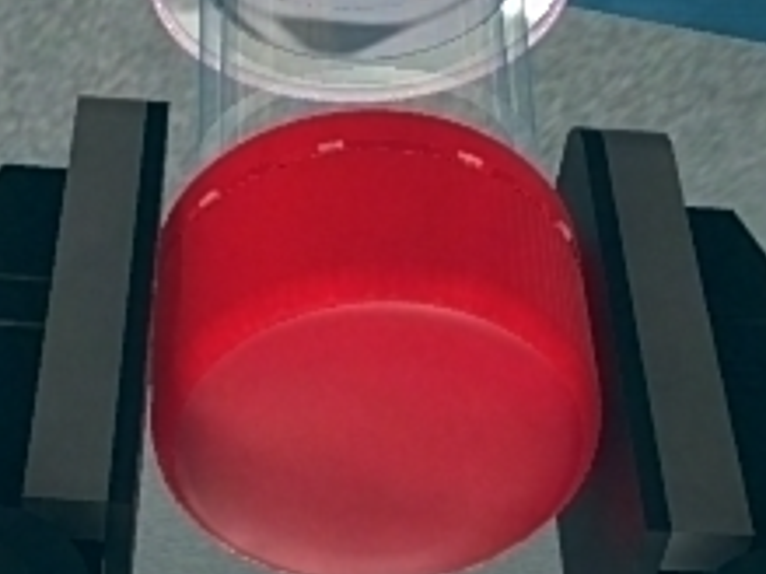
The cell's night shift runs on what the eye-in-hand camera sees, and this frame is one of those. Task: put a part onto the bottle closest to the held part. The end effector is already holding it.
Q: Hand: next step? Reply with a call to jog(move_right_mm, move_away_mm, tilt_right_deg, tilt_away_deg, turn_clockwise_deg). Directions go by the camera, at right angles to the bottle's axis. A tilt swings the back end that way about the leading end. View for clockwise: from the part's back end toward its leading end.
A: jog(0.4, -3.1, -2, 18, 0)
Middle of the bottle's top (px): (367, 164)
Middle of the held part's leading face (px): (365, 273)
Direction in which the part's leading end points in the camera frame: [-0.02, -0.57, 0.82]
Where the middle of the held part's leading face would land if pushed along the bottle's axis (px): (362, 187)
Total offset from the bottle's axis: 3.1 mm
